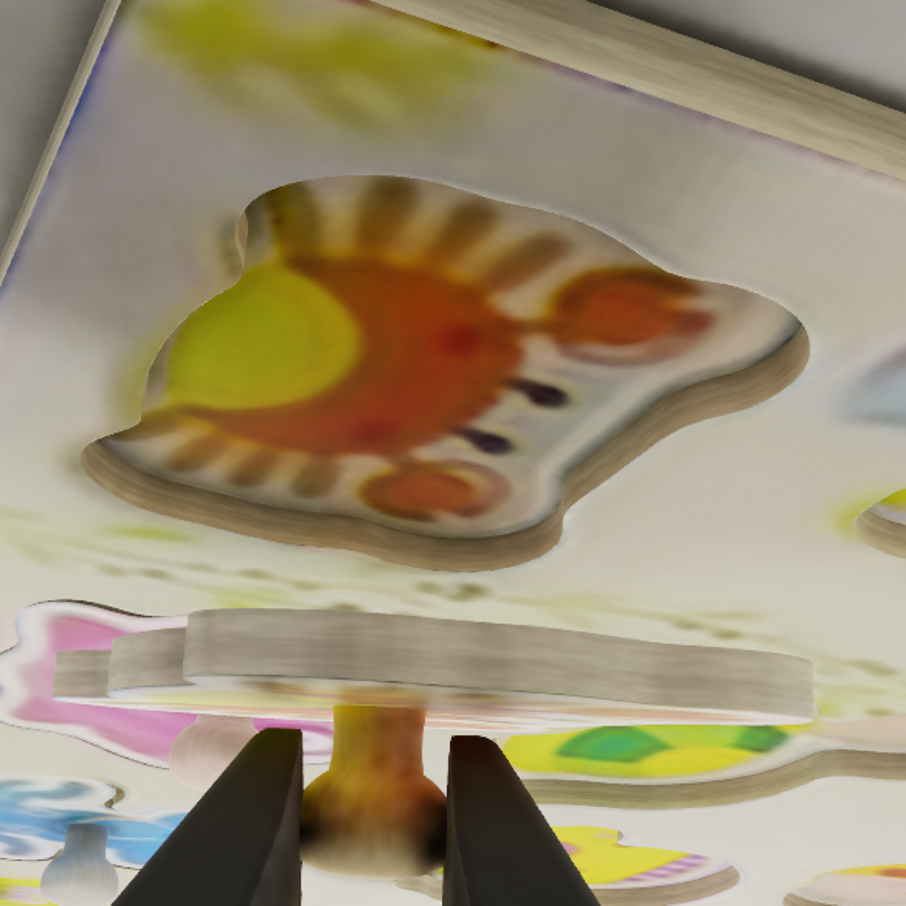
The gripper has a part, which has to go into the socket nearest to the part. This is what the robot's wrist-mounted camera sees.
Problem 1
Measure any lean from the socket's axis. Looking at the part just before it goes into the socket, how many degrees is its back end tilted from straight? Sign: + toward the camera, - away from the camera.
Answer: -15°
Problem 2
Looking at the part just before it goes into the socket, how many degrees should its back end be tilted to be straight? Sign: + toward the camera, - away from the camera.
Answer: +15°
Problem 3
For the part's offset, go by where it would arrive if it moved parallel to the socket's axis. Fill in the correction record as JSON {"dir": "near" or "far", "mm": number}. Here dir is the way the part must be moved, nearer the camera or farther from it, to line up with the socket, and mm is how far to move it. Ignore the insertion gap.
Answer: {"dir": "near", "mm": 1.8}
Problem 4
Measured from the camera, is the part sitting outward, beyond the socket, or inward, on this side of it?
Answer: Outward
